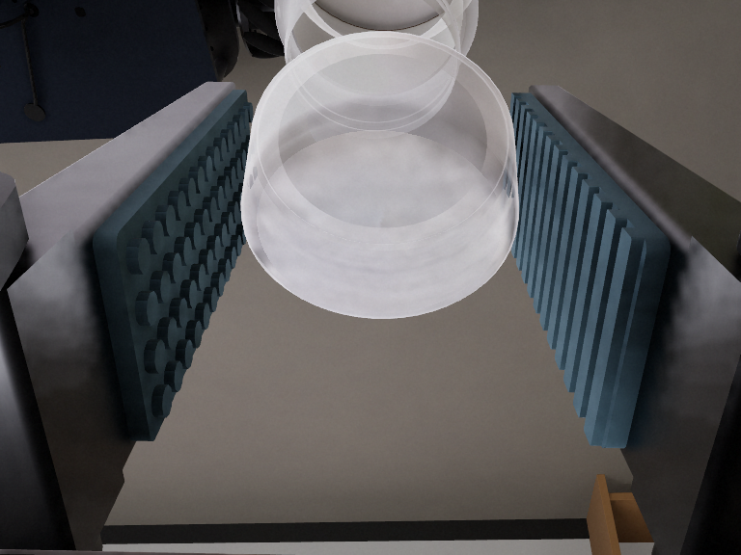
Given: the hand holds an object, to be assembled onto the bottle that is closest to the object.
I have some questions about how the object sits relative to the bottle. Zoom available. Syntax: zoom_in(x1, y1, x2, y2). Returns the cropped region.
zoom_in(130, 0, 580, 450)
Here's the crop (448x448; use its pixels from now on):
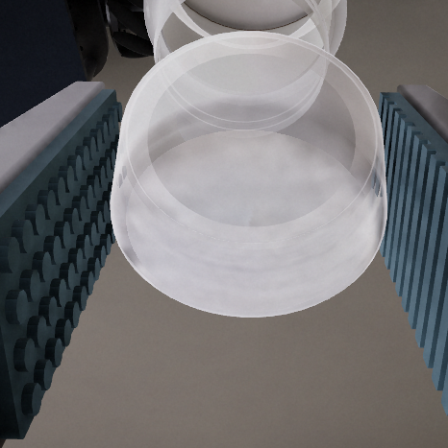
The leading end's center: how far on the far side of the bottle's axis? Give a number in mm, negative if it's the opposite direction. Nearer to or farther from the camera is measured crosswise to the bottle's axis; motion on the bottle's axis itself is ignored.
0.6
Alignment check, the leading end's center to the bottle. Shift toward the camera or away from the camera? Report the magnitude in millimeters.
Toward, 0.6 mm
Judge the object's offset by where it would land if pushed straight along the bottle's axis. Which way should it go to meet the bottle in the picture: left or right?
Left
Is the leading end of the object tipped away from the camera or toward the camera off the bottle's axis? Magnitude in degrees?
Away, 1.4 degrees
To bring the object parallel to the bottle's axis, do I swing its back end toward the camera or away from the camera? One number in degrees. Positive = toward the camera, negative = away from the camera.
-1.4
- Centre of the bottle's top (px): [241, 59]
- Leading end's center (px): [250, 149]
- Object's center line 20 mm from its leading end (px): [247, 231]
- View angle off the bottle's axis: 29.7 degrees
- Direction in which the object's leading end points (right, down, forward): [0.04, -0.72, 0.69]
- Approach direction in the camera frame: [0.04, -0.74, 0.68]
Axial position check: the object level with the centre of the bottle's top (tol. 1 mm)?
No
